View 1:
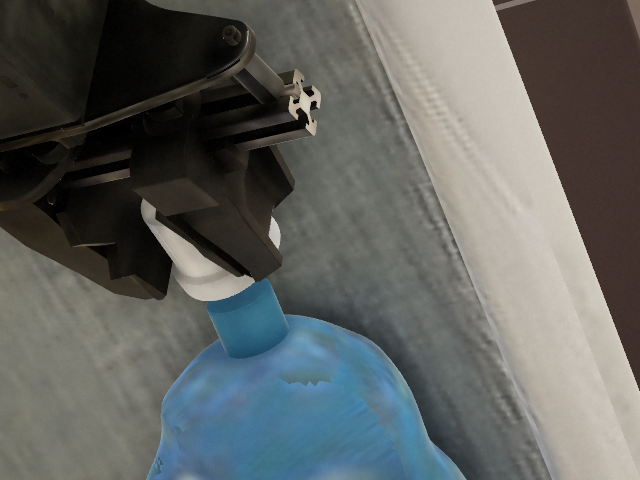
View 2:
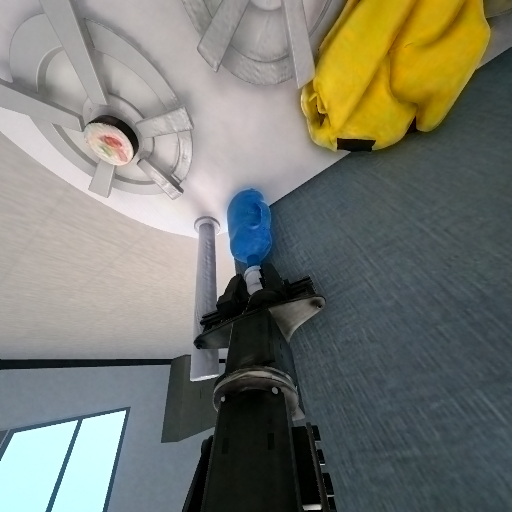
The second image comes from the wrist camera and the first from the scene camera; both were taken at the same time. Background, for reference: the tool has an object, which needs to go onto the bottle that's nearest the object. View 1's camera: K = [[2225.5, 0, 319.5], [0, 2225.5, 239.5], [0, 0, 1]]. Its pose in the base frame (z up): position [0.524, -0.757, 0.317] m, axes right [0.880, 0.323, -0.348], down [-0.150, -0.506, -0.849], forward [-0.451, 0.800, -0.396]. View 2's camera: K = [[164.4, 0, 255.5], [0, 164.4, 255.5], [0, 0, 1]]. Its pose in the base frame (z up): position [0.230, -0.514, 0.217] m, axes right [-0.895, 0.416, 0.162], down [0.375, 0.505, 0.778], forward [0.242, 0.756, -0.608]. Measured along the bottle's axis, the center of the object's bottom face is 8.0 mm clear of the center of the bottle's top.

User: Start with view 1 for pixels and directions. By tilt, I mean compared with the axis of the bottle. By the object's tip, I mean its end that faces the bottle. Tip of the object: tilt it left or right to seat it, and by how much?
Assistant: Left by 12°
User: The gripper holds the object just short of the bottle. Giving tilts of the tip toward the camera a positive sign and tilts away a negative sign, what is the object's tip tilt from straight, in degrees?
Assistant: -14°
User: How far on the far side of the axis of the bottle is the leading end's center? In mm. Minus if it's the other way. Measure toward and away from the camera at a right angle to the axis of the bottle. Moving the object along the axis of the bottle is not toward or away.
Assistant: 2
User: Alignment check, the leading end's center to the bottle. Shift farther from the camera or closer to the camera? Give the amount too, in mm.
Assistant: closer, 2 mm
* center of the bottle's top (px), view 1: (237, 294)
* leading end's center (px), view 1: (231, 257)
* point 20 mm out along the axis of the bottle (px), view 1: (204, 218)
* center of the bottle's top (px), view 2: (254, 267)
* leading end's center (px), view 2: (256, 274)
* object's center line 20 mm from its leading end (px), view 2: (257, 287)
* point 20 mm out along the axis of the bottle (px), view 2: (257, 283)
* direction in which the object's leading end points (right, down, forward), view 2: [-0.06, -0.56, 0.83]
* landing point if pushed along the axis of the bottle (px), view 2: (254, 268)
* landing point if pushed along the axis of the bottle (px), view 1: (244, 287)
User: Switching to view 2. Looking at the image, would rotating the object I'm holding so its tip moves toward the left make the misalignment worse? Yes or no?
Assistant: No
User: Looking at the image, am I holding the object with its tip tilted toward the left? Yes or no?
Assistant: No
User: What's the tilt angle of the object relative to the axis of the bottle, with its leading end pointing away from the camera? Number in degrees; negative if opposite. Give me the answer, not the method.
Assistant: 18
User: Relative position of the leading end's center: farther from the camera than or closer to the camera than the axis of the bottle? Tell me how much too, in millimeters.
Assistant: farther, 3 mm
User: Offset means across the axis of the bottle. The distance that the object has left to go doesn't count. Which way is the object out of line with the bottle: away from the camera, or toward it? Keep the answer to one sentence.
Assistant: It is out of line away from the camera.
